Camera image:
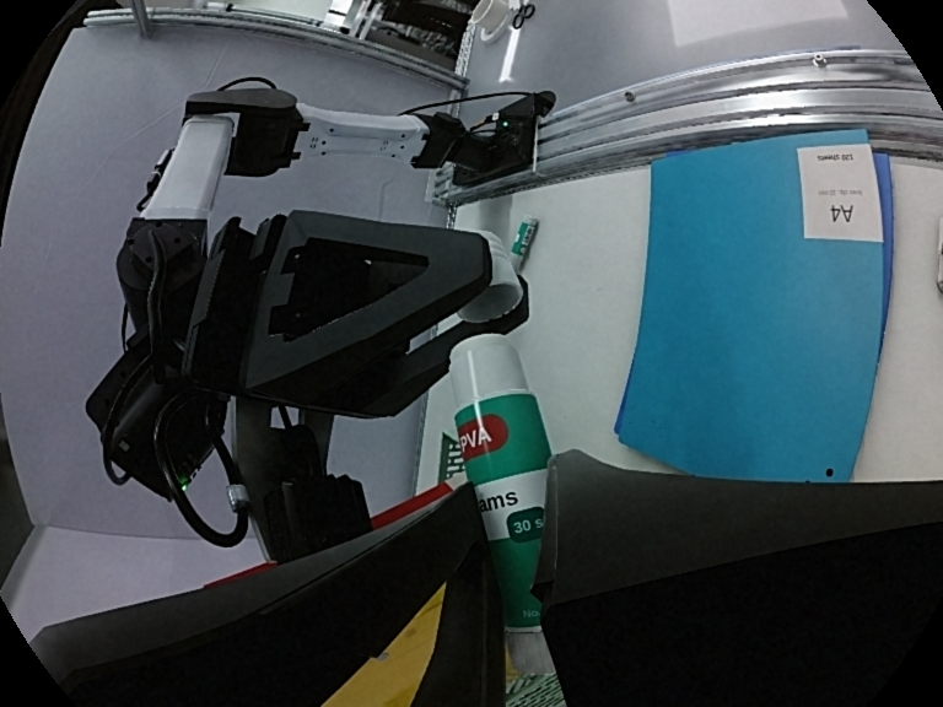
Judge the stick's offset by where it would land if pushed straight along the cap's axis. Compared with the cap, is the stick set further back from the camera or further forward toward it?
Further forward
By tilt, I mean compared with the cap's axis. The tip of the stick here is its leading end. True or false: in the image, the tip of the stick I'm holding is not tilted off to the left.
True
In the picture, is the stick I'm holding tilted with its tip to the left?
No
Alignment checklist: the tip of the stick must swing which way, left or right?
left
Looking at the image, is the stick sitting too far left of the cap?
Yes
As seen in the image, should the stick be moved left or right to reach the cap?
Right
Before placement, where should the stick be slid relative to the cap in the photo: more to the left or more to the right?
It should be slid more to the right.
